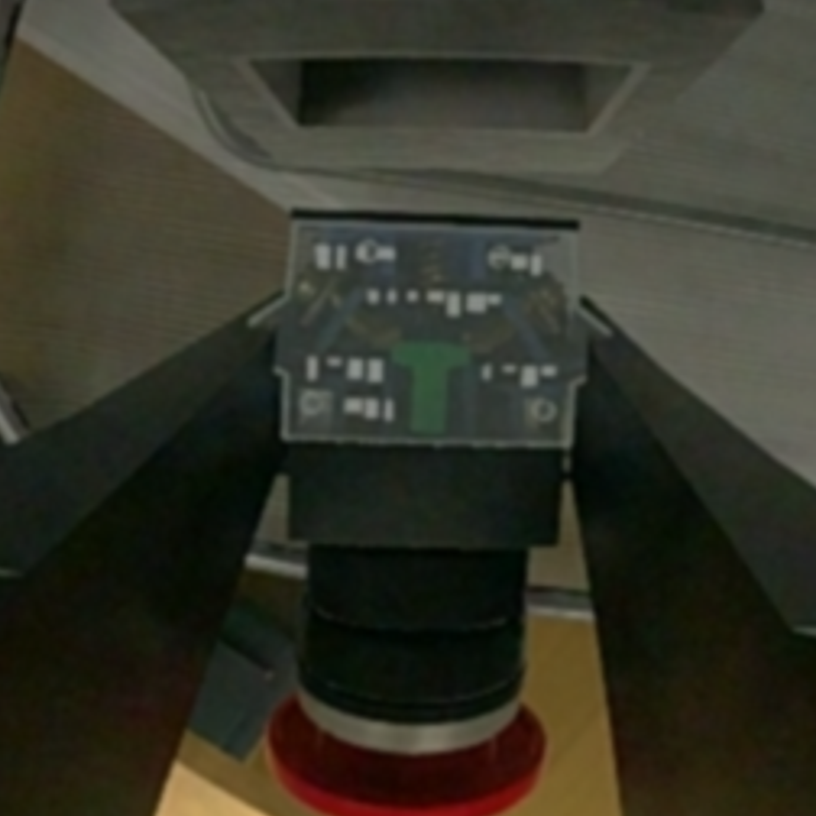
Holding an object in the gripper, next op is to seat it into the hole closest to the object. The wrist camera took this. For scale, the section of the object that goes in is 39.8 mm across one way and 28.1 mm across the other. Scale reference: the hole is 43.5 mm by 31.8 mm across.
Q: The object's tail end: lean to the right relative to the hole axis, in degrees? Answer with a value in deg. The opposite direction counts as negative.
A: 0
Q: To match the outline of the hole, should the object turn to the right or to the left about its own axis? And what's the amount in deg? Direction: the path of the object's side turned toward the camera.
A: Left, 5°
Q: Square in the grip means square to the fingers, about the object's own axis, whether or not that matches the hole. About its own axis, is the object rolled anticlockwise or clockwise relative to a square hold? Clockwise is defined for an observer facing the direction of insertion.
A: Clockwise
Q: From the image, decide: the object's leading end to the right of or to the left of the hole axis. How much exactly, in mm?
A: Left, 1.2 mm
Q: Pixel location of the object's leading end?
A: [428, 228]
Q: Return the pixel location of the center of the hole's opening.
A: [441, 98]
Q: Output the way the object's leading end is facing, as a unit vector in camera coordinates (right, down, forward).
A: [0.04, -1.00, 0.03]
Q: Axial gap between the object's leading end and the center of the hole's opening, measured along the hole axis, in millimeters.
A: 17.3 mm
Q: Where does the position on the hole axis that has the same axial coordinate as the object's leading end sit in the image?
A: [438, 229]
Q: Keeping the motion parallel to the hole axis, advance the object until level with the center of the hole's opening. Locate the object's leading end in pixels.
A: [431, 96]
